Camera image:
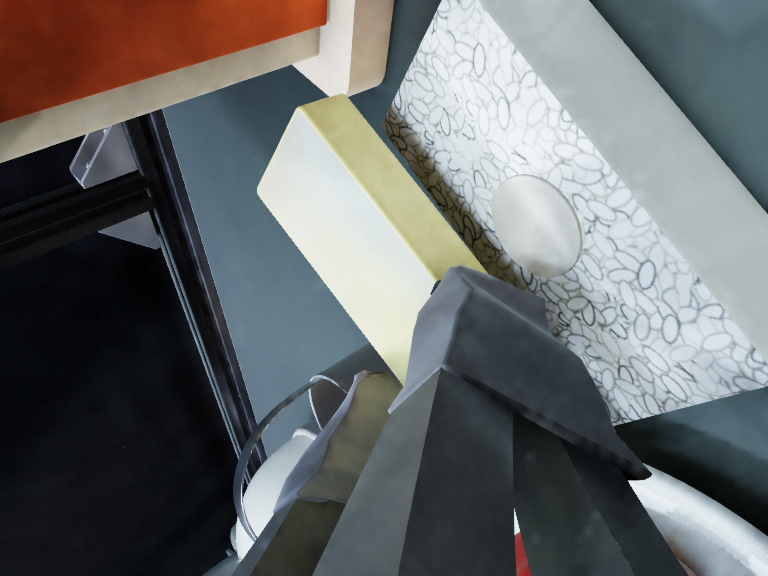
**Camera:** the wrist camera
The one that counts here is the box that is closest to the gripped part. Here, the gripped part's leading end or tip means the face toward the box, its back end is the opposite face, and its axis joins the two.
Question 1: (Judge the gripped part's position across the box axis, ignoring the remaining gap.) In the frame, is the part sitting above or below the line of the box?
Below
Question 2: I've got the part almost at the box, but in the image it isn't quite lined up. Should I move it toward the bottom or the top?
top
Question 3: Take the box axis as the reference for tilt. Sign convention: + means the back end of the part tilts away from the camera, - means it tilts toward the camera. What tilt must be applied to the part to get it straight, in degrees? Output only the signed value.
+11
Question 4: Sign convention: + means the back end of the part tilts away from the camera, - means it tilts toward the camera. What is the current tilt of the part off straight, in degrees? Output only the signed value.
-11
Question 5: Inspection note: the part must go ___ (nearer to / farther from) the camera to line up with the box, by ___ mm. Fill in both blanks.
Nearer to, 21 mm
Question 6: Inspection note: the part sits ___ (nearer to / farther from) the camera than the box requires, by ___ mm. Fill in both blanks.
Farther from, 21 mm
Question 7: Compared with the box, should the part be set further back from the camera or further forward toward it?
Further forward
